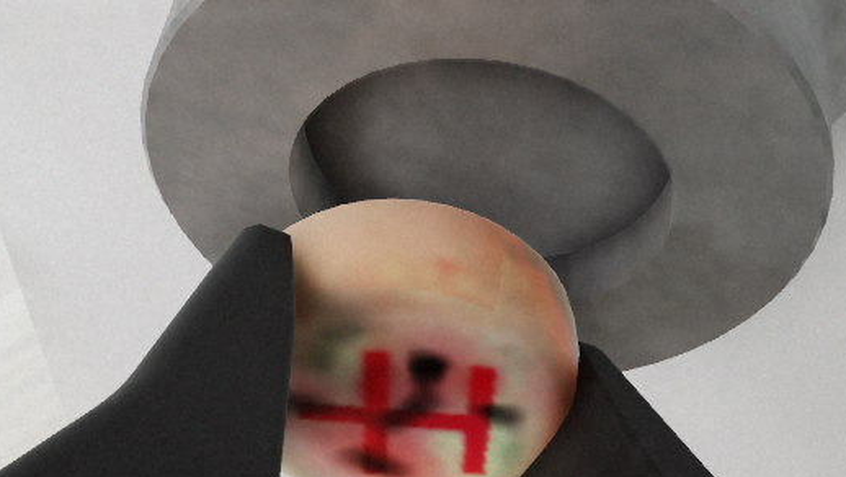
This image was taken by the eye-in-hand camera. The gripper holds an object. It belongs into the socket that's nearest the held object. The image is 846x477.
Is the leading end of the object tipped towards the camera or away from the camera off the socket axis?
Away

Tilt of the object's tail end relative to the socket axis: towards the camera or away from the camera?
Towards

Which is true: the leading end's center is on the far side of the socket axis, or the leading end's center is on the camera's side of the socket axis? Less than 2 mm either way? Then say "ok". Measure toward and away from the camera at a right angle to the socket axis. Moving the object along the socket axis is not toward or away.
Far side

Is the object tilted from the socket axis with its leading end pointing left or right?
Left

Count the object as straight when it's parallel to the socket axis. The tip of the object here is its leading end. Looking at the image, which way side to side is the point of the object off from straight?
Left
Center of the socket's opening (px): (479, 201)
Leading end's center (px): (407, 315)
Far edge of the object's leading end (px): (394, 419)
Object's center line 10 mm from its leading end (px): (396, 412)
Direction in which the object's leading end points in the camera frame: [0.04, -0.70, 0.71]
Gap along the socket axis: 8.6 mm
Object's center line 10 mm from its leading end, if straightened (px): (388, 424)
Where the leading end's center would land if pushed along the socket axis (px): (422, 231)
